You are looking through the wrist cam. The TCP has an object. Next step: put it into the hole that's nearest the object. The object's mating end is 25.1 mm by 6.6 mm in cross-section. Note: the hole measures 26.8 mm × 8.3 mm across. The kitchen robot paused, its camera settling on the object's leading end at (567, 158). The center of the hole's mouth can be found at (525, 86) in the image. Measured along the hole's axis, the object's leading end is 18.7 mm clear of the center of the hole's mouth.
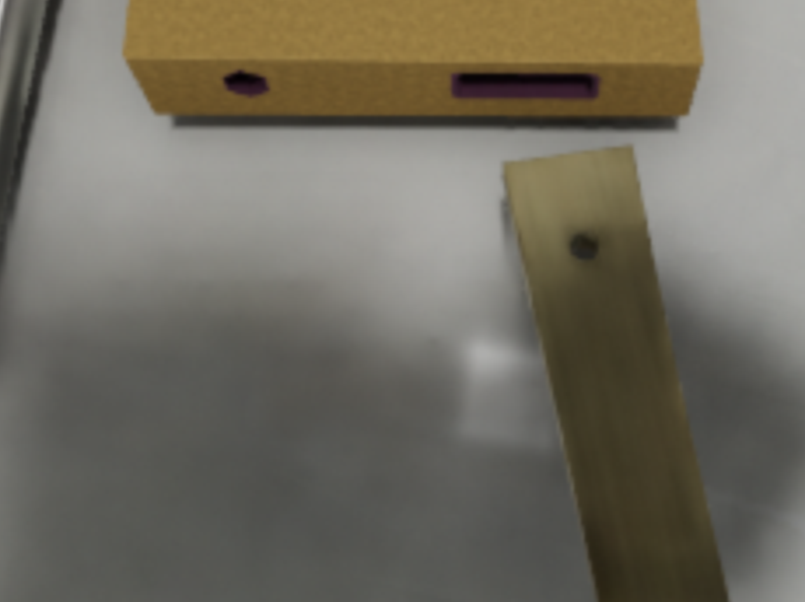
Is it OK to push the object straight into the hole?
No. Tilt the object's rear end 8.1° left and 3.9° away from the camera, pivoting on its leading end. Move the object 7.3 mm left and 3.9 mm away from the camera. Then guide it straight in.
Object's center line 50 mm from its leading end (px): (621, 402)
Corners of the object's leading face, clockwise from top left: (501, 156), (633, 141), (629, 161), (500, 175)
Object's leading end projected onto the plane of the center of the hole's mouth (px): (562, 73)
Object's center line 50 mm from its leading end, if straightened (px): (580, 413)
